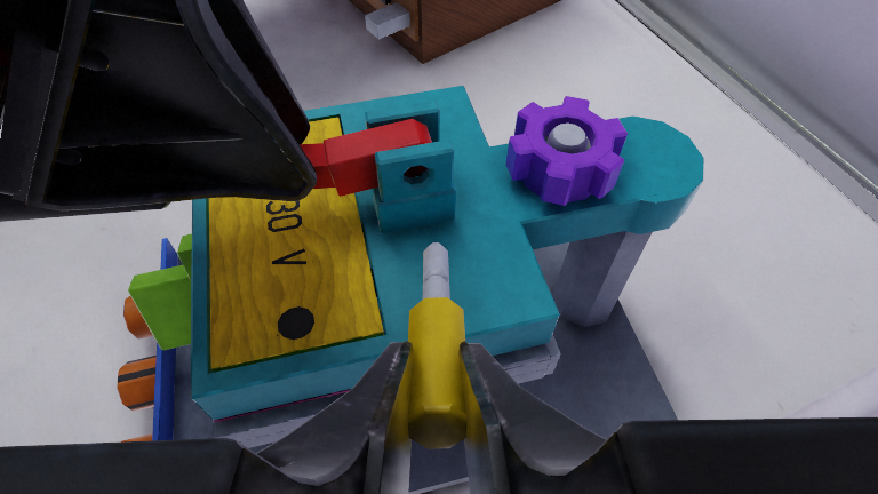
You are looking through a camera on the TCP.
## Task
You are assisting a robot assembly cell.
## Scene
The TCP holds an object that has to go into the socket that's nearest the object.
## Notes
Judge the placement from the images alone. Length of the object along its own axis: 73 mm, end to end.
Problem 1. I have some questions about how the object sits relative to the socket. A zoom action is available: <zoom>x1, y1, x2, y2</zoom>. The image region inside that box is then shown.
<zoom>330, 110, 580, 360</zoom>
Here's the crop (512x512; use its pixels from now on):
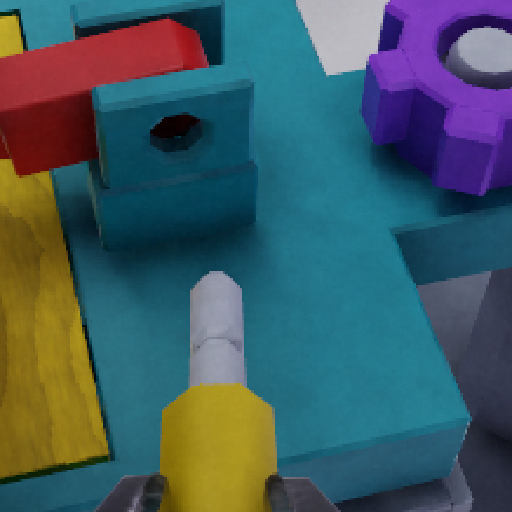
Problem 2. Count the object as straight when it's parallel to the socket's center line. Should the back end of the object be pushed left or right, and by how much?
Right, 8°
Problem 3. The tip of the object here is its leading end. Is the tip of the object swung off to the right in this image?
Yes.
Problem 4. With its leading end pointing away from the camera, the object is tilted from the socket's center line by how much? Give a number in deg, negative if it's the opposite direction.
+22
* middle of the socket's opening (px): (178,138)
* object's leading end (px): (216,283)
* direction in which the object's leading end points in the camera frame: [-0.01, -0.56, 0.83]
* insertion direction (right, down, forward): [-0.23, -0.80, 0.56]
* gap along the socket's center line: 33.1 mm
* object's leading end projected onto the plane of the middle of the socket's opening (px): (175,135)
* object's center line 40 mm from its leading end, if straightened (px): (278,507)
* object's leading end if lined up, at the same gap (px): (220,285)
